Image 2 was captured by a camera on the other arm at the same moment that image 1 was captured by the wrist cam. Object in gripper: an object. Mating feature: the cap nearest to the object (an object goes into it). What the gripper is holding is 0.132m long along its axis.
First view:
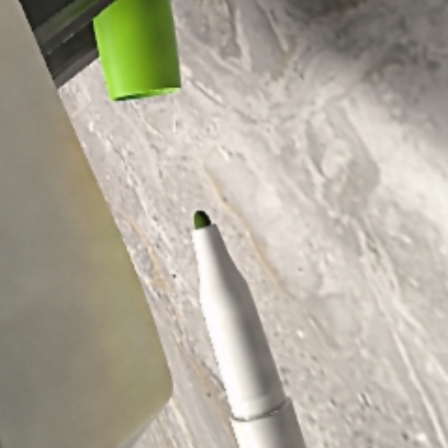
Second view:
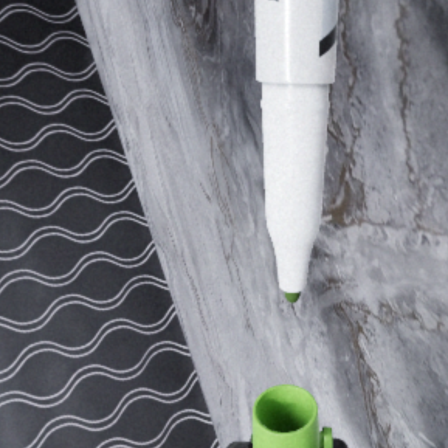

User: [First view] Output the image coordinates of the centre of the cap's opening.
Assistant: (146, 94)
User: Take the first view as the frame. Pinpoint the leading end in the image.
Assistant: (198, 210)
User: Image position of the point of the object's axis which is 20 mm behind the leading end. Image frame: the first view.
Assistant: (237, 333)
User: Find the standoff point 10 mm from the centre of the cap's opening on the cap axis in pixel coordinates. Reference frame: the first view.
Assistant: (157, 160)
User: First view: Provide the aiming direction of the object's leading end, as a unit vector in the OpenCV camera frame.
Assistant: [-0.30, -0.95, -0.08]
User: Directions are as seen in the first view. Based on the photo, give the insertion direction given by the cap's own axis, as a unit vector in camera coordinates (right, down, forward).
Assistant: [-0.17, -0.98, -0.09]
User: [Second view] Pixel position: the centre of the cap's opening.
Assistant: (285, 408)
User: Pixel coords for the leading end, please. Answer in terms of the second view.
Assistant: (292, 302)
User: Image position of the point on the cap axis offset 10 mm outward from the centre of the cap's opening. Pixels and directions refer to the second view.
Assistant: (283, 364)
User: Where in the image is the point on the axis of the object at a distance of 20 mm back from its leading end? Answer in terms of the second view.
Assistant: (294, 176)
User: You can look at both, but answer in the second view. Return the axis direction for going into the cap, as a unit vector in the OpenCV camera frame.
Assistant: [0.00, 0.85, 0.53]
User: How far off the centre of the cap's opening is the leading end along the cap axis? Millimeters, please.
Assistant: 18 mm
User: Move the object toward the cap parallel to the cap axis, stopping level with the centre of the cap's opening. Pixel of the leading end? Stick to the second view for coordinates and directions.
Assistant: (293, 387)
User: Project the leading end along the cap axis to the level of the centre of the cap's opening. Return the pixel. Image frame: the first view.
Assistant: (178, 89)
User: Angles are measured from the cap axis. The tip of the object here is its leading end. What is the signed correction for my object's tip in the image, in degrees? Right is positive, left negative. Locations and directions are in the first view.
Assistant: 8°
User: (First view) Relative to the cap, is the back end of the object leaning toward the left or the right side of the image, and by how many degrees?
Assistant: Toward the right side, 8 degrees
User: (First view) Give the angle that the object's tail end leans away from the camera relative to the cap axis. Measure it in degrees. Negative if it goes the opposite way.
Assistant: -1
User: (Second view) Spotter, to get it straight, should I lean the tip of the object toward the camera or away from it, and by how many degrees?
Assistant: Away from the camera, 8°
